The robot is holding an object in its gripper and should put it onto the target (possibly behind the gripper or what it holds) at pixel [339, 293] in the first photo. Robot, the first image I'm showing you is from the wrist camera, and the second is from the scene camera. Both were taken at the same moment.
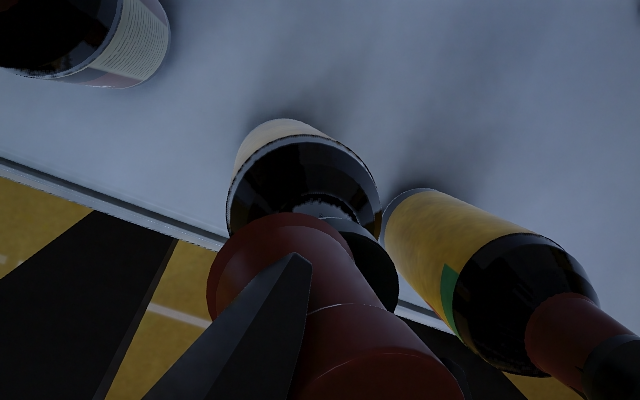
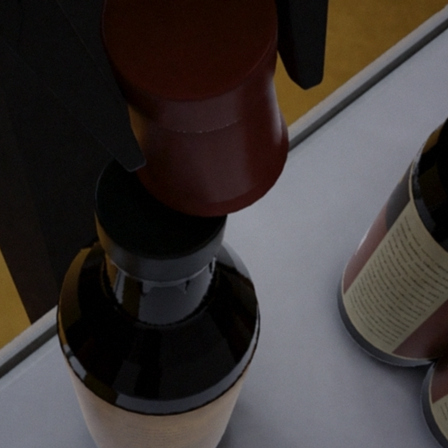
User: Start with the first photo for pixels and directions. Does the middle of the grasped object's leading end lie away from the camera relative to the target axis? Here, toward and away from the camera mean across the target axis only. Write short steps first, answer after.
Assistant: The first photo: leading end at (284, 287), target at (339, 293)
The second photo: leading end at (209, 141), target at (162, 195)
Let g be the gap along the axis, d the offset away from the first photo's camera, and s the offset to the right in the first photo
s ≈ -12.8 mm
In the first photo it looks -7.2 mm out along the axis: 0.4 g + 0.91 d + 0.1 s = -7.2
In the second photo it looks 11.0 mm across the axis (right is positive): -0.99 d - 0.12 s = 11.0
Solving: g = 6.9 mm, d = -9.6 mm
Answer: No
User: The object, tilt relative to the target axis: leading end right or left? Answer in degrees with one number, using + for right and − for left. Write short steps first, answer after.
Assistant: Leading end at (284, 287)
30 mm back along its center line: (320, 350)
If it were straight, that would be at (296, 343)
The difference has a component of 20.6 px right
At about 5.21 px/mm, that's 20.6 / 5.21 = 4.0 mm
Its back end leans asin(4.0 / 30) = 8° that way, so its leading end points left
Answer: -8
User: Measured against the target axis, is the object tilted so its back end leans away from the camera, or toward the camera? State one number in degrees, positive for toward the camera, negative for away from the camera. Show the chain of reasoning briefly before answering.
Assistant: Leading end at (284, 287)
30 mm back along its center line: (320, 350)
If it were straight, that would be at (296, 343)
The difference has a component of 15.8 px away from the camera
At about 4.74 px/mm, that's 15.8 / 4.74 = 3.3 mm
Its back end leans asin(3.3 / 30) = 6° that way, so its leading end points toward the camera
Answer: -6
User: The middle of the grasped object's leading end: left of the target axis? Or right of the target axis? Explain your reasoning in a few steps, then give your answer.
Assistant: Leading end at (284, 287), target at (339, 293)
Gap along the axis ≈ 7.1 mm
Pushed straight on, it lands at (282, 278)
Its miss has a component of 48.5 px left
Scale that way ≈ 3.79 px/mm
Offset = 48.5 / 3.79 = 12.8 mm
Answer: Left
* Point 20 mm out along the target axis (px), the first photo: (355, 325)
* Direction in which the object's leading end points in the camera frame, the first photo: [-0.30, -0.25, 0.92]
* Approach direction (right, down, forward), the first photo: [-0.14, -0.19, 0.97]
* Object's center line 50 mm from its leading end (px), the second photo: (192, 41)
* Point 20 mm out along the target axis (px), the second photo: (163, 157)
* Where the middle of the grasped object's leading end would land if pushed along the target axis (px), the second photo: (207, 155)
